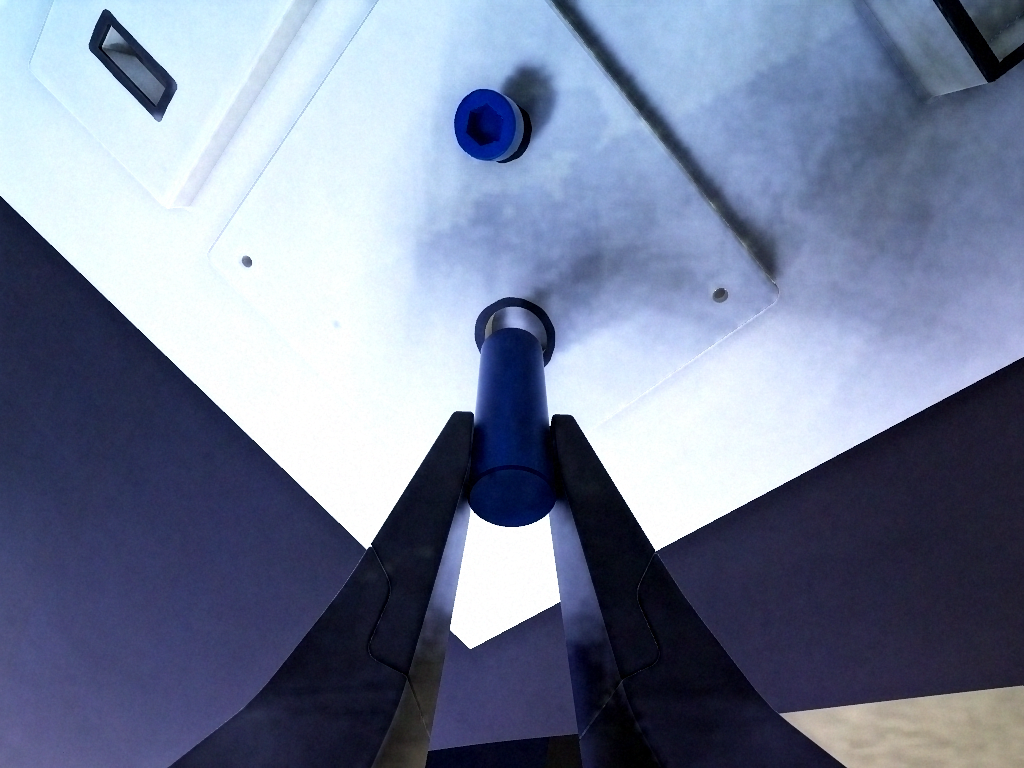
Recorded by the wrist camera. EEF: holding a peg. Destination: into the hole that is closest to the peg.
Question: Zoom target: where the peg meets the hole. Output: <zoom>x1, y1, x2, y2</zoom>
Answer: <zoom>270, 230, 590, 550</zoom>
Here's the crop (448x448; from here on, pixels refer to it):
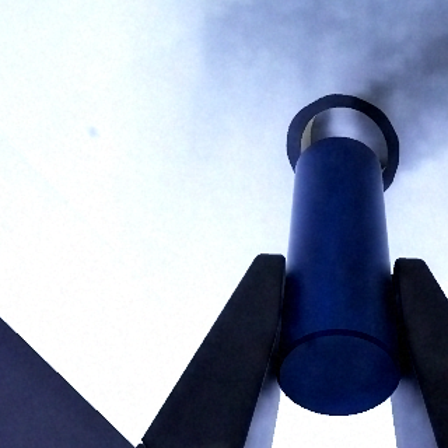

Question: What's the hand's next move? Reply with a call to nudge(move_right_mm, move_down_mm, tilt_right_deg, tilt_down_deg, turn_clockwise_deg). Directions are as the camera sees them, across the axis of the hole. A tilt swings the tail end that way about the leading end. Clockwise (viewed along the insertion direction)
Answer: nudge(-0.3, -2.6, -12, -12, 0)
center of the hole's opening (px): (343, 151)
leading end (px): (338, 173)
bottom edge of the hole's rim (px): (343, 194)
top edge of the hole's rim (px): (343, 106)
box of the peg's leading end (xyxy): [295, 135, 381, 209]
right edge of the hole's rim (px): (388, 154)
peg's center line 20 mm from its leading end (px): (337, 238)
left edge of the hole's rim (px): (299, 148)
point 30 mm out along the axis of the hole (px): (300, 209)
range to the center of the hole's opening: 13.5 cm
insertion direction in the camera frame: [0.22, -0.37, 0.90]
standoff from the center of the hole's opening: 5.2 mm
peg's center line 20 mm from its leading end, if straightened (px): (310, 213)
